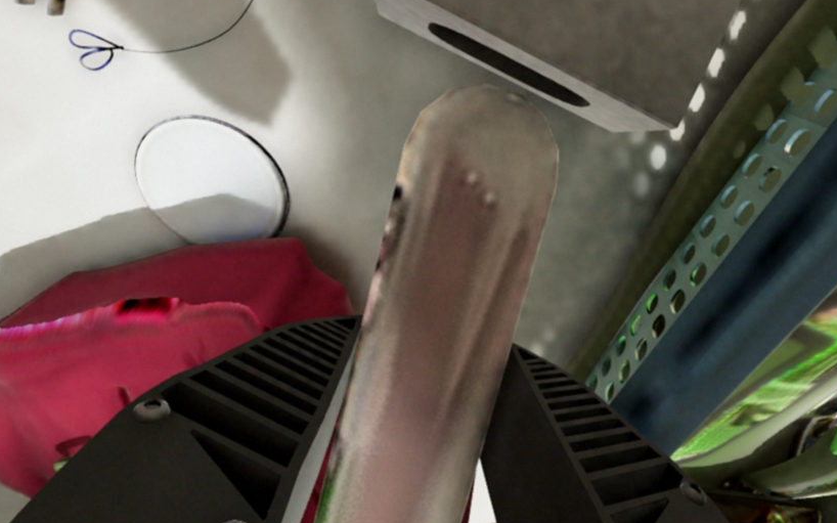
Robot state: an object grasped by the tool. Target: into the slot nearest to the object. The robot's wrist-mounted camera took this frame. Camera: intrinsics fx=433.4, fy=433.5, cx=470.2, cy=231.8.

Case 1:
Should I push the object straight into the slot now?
No. Tilt the object's tail end 9° left, pivoting on its leading end. Then push it straight in.
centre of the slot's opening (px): (510, 68)
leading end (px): (502, 89)
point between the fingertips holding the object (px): (422, 376)
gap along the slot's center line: 0.0047 m
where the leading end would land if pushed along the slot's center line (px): (511, 68)
